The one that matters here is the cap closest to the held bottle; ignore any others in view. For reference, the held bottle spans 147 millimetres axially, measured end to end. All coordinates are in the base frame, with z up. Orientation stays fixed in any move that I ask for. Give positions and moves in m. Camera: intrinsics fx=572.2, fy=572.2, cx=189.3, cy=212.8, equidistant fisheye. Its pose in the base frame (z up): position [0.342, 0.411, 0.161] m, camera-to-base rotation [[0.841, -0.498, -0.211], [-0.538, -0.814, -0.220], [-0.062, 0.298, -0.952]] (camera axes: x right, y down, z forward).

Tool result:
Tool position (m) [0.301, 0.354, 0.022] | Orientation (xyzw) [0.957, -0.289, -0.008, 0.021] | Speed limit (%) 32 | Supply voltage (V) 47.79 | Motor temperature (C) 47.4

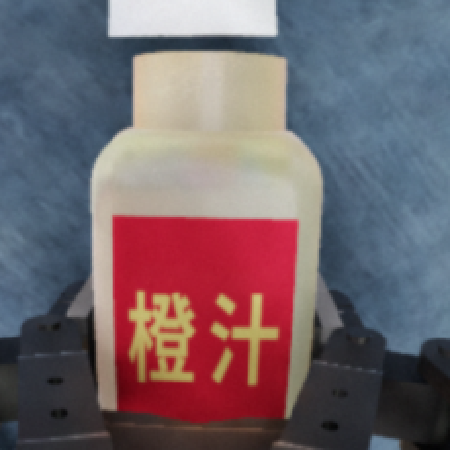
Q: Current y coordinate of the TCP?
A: 0.354
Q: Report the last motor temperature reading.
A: 47.4 C
